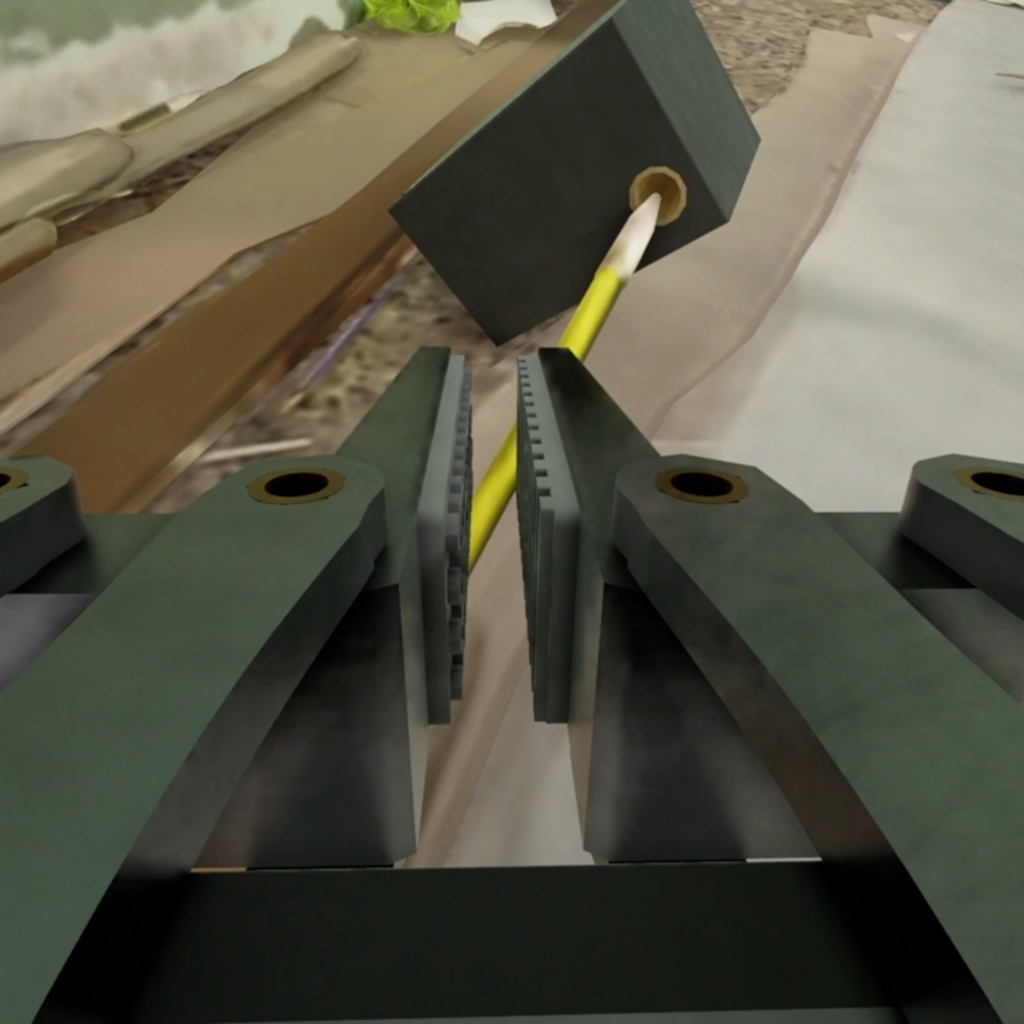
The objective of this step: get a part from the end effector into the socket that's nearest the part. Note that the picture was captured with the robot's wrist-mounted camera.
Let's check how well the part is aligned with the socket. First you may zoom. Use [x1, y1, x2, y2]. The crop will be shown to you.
[500, 80, 710, 290]
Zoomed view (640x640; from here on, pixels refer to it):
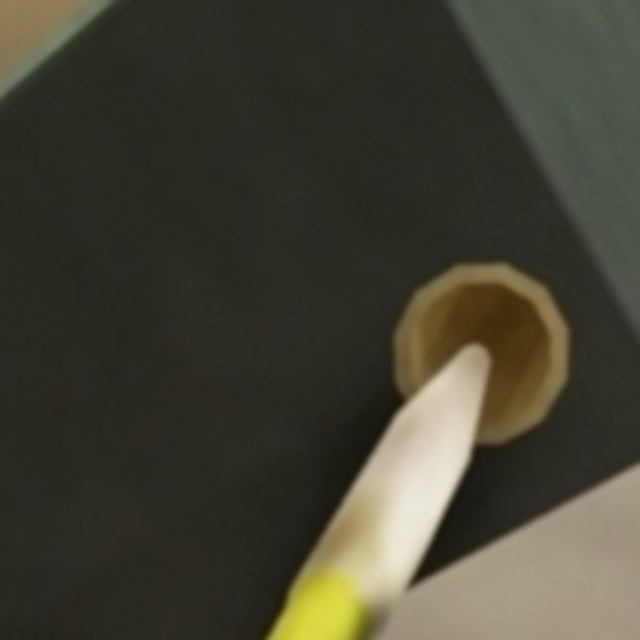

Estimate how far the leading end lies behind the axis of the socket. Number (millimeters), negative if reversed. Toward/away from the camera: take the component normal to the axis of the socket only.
-0.2

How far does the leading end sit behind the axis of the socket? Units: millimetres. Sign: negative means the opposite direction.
-0.2

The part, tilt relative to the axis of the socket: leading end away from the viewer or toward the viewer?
Toward

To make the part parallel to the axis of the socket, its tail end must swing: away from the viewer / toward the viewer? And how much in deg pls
Toward, 15°
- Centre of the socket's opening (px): [479, 356]
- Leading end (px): [476, 357]
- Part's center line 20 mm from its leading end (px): [358, 571]
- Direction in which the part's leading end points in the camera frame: [0.43, -0.82, 0.38]
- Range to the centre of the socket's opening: 15.6 cm

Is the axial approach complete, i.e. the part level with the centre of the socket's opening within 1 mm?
Yes
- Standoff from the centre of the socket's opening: 0.8 mm
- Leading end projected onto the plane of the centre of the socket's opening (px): [479, 352]
